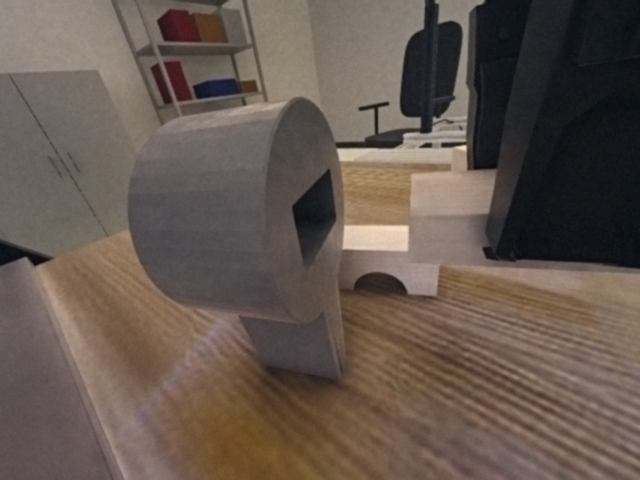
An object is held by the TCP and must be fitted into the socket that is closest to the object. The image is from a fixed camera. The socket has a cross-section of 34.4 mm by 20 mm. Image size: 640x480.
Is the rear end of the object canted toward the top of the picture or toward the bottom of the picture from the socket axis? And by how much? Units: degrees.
0 deg
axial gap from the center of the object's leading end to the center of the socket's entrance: 26 mm

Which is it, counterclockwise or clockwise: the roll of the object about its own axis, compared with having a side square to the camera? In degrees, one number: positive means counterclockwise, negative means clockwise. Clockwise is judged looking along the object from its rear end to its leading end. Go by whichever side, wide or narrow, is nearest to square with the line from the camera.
27
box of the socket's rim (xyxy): [291, 167, 336, 274]
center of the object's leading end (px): [409, 213]

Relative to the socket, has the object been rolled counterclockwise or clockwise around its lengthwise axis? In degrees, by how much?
3 deg counterclockwise

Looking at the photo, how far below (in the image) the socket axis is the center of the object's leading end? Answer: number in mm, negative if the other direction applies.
0

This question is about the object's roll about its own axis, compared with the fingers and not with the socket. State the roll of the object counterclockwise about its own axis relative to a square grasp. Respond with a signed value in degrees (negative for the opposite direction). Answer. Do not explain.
1
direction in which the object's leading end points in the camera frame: [-0.94, -0.02, 0.33]
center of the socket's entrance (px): [319, 214]
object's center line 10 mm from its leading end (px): [447, 213]
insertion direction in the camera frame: [-0.94, -0.02, 0.33]
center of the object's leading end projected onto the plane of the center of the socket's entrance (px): [324, 214]
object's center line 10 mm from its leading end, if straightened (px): [447, 213]
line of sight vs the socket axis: 71 deg

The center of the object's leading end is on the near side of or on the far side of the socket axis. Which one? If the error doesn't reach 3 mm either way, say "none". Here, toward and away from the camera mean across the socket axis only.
far side
